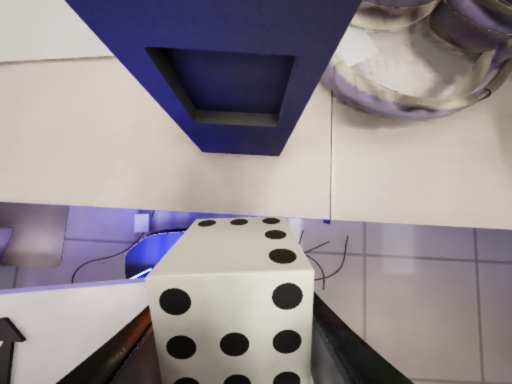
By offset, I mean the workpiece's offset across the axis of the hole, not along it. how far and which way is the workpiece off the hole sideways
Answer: 7 mm right

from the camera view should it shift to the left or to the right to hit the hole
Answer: to the left

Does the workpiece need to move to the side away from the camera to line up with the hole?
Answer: Yes

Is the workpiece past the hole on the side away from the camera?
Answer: No

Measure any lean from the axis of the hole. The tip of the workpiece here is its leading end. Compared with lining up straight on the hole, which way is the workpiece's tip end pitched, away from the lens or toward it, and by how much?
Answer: Toward the lens, 15°

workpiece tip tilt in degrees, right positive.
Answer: -6
